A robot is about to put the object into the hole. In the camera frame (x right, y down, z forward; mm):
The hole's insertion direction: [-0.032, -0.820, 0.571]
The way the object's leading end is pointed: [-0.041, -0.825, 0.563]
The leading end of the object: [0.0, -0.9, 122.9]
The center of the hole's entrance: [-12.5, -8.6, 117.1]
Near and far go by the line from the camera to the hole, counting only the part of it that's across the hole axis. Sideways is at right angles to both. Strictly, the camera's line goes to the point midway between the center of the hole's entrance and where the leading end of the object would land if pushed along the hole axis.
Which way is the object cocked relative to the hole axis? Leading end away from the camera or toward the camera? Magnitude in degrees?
Toward, 1°
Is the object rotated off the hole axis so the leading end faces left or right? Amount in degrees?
Left, 1°
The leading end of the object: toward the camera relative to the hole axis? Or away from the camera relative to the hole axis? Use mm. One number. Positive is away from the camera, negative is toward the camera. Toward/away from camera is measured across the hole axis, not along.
8.6
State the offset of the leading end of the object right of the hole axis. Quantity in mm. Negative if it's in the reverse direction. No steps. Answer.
12.8
